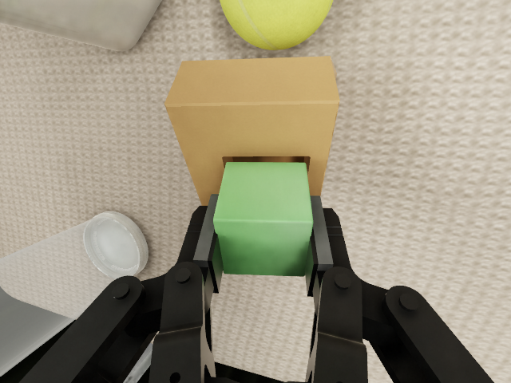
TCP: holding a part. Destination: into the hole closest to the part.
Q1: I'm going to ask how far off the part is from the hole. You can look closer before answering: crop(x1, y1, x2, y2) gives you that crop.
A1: crop(160, 140, 390, 370)
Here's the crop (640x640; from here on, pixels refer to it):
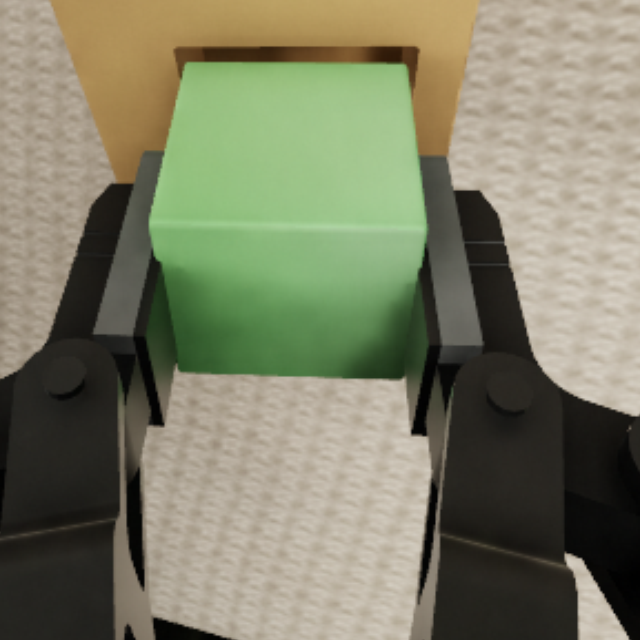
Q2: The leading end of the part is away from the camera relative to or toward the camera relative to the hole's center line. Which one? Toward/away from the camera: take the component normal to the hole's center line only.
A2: Toward
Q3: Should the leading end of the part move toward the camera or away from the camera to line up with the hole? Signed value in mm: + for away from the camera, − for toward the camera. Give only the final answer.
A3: 4.1
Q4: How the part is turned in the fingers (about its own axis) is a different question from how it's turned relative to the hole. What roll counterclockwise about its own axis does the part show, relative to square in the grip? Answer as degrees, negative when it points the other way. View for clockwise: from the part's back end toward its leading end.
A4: 0.5
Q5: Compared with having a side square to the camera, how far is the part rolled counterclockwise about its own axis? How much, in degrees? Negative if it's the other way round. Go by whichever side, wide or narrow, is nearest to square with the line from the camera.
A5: 2.4
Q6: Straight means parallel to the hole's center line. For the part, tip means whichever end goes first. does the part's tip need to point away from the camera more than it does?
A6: no
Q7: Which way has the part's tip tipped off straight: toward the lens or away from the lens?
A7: Away from the lens, by 10.1°.
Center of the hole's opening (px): [298, 124]
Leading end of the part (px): [295, 142]
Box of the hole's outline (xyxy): [172, 45, 419, 187]
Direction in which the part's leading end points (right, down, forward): [0.06, -0.67, 0.74]
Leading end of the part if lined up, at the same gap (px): [297, 156]
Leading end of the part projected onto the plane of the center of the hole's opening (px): [297, 110]
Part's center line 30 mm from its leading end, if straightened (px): [289, 296]
